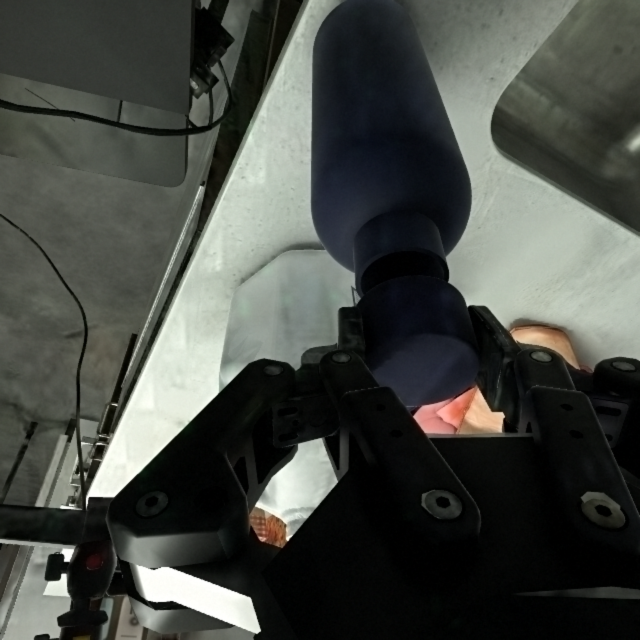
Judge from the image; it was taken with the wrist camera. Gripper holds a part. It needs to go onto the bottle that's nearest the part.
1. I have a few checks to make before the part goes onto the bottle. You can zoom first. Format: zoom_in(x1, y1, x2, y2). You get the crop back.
zoom_in(300, 210, 550, 460)
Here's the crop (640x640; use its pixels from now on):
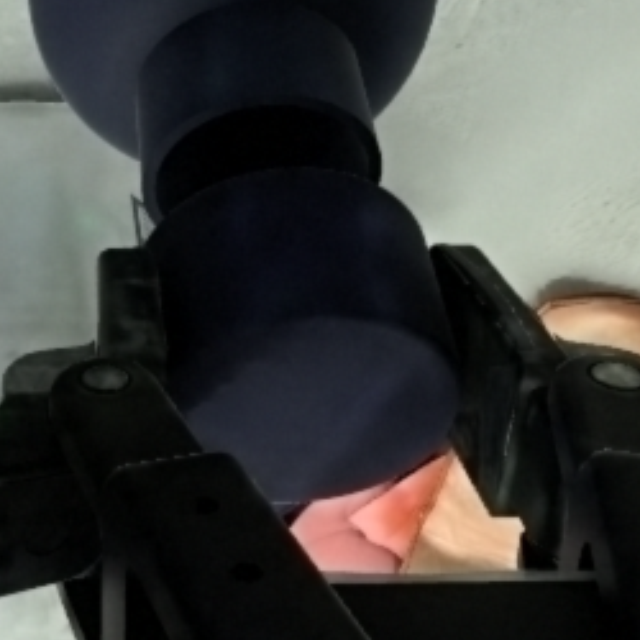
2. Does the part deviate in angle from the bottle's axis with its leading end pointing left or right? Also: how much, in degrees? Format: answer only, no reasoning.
0°
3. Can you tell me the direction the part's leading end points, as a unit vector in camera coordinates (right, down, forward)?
[0.01, -0.74, 0.68]
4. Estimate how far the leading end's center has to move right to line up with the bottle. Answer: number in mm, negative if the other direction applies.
-0.5
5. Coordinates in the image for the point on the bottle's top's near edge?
x=246, y=96
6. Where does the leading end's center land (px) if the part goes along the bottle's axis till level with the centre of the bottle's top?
x=266, y=200
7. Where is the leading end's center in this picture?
x=278, y=270
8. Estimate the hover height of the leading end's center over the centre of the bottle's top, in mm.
14.2
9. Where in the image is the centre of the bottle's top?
x=260, y=183
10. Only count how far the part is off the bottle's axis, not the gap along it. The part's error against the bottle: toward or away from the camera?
Away
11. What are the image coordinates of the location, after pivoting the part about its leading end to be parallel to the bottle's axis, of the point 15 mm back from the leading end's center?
x=291, y=353
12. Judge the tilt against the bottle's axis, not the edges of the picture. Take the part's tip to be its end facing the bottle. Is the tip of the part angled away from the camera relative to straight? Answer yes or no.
yes
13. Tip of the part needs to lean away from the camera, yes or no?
No
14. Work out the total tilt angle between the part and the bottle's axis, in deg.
4
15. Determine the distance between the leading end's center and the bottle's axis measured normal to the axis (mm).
4.0
